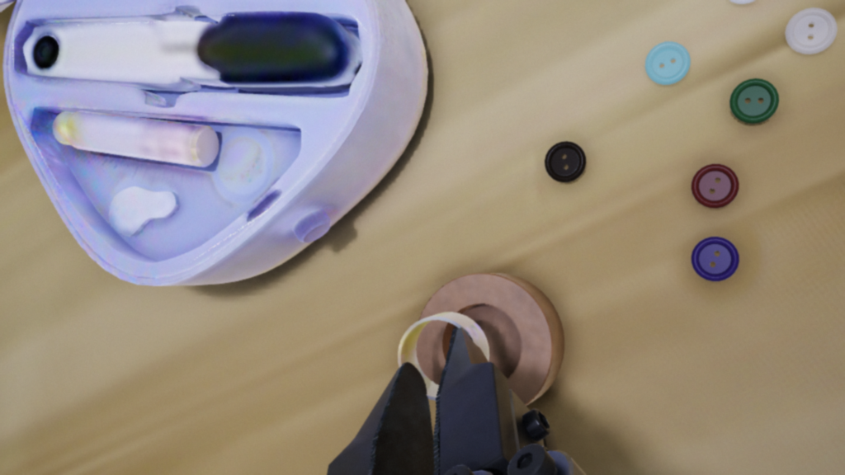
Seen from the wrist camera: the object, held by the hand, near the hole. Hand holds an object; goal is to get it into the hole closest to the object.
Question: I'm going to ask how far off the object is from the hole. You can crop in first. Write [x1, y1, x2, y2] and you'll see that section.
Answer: [360, 290, 530, 460]
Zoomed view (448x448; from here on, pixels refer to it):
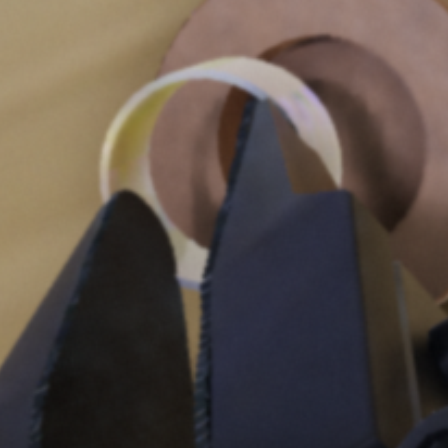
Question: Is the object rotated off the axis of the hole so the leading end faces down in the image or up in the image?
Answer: up
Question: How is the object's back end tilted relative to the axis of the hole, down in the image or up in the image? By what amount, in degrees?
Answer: down, 4°
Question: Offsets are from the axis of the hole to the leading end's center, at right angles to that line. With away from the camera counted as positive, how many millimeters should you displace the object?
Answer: -1.7 mm
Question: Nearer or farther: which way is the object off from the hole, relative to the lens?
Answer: Farther
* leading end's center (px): (239, 162)
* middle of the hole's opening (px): (319, 144)
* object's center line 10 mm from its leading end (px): (206, 178)
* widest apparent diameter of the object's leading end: 213 px
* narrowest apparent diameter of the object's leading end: 197 px
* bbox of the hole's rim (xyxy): [218, 35, 426, 255]
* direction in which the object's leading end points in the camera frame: [0.32, 0.00, 0.95]
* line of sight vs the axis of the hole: 19°
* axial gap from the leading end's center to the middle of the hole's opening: 18.8 mm
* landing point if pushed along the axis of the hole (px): (303, 145)
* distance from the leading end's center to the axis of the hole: 1.7 mm
